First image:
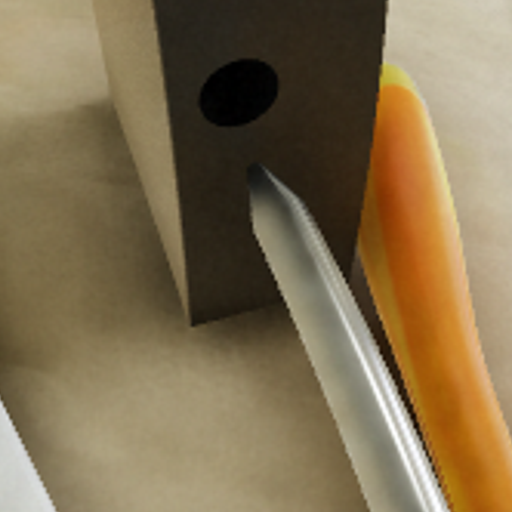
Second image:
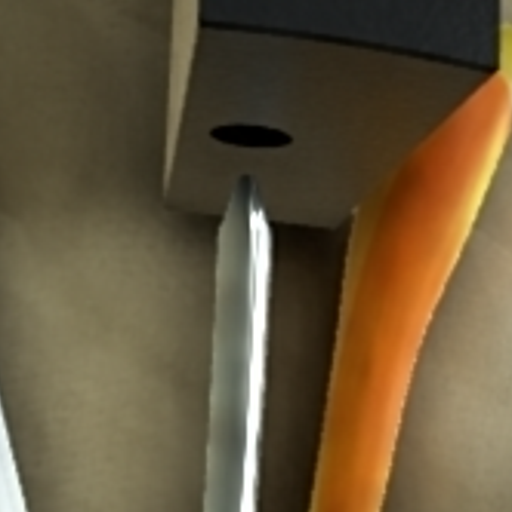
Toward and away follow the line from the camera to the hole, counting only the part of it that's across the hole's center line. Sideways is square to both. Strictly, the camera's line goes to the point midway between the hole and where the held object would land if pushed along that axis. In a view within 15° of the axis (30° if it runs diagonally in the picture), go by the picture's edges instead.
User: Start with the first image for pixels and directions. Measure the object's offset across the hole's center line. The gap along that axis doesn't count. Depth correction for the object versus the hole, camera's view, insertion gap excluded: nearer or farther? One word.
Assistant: nearer

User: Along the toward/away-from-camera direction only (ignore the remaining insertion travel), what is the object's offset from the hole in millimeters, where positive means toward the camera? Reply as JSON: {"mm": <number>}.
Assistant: {"mm": -9.2}

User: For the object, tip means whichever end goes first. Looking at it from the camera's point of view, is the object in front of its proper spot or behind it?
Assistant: behind
